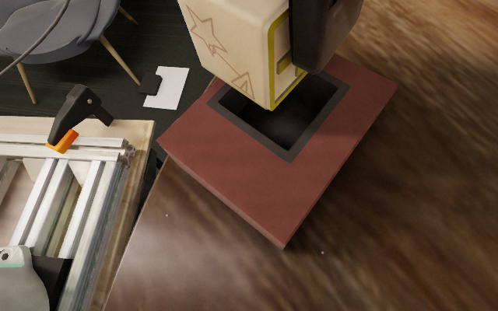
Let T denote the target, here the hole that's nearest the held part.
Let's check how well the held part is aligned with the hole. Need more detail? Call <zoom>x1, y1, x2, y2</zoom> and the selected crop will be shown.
<zoom>110, 0, 380, 270</zoom>
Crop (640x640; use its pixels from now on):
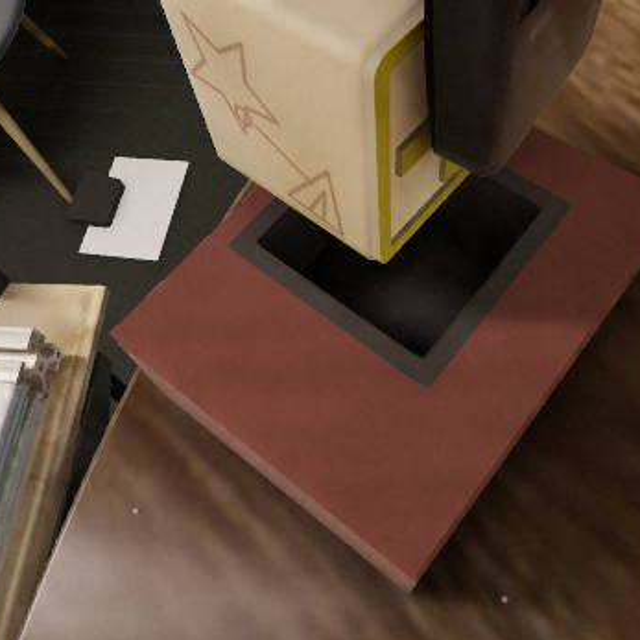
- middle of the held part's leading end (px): (361,143)
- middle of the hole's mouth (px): (397,225)
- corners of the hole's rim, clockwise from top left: (377,116), (546,204), (422,359), (251,245)
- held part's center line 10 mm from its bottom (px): (359,83)
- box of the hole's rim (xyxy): [251, 116, 546, 359]
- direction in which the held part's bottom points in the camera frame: [0.08, 0.42, 0.91]
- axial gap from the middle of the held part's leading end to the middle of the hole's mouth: 10.0 mm
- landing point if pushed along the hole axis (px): (363,191)
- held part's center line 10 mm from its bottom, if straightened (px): (358,84)
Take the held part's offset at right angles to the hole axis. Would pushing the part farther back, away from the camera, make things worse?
Yes
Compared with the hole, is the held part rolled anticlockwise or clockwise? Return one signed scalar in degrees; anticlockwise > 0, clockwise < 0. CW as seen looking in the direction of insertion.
-1
